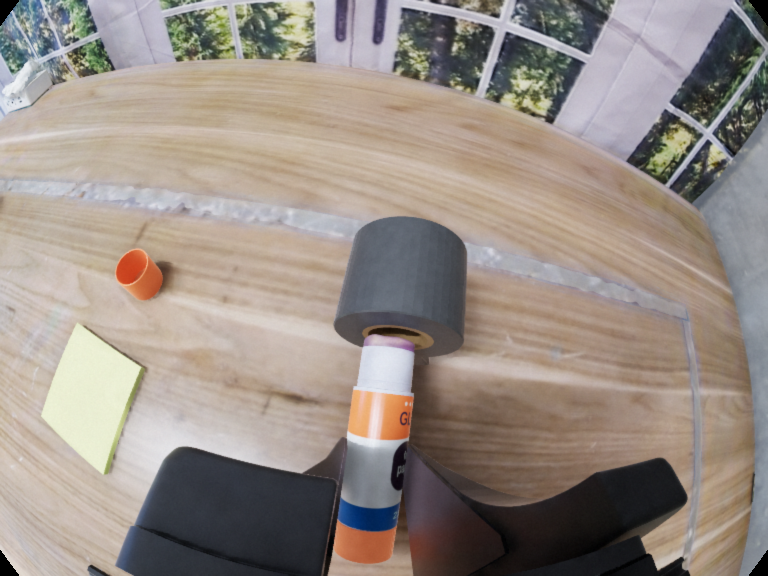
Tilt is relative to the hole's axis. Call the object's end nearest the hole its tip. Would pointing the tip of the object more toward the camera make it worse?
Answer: Yes
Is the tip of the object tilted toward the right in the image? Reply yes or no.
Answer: no
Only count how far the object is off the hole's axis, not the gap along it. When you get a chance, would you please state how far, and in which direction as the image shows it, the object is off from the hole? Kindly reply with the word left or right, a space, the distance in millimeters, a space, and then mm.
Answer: left 3.7 mm
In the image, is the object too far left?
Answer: Yes
